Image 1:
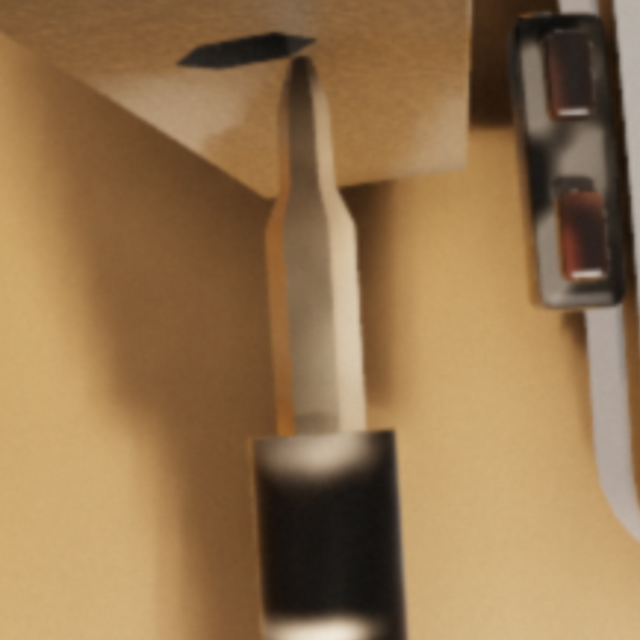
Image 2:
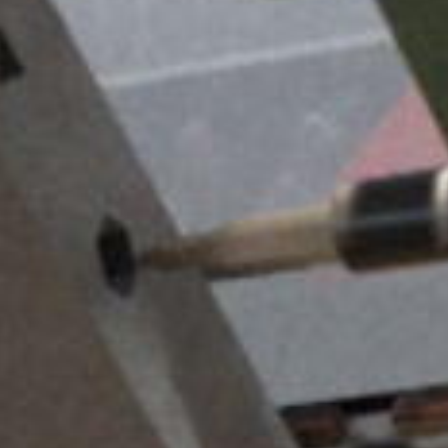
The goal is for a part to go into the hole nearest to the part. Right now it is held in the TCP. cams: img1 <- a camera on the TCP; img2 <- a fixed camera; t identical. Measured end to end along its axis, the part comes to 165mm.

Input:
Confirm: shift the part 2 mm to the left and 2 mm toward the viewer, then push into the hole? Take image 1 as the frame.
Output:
Not yet. Swing the part's tail end 5 degrees to the right, pivoting on its leading end. Then make that move, and push it straight in.
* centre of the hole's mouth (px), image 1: [245, 51]
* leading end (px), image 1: [300, 58]
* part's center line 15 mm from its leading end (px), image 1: [317, 361]
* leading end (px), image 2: [139, 261]
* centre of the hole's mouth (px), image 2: [117, 257]
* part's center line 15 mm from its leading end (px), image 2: [311, 234]
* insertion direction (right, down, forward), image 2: [-0.94, 0.17, 0.31]
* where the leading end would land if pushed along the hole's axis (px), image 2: [136, 261]
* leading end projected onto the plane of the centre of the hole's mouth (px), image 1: [299, 53]
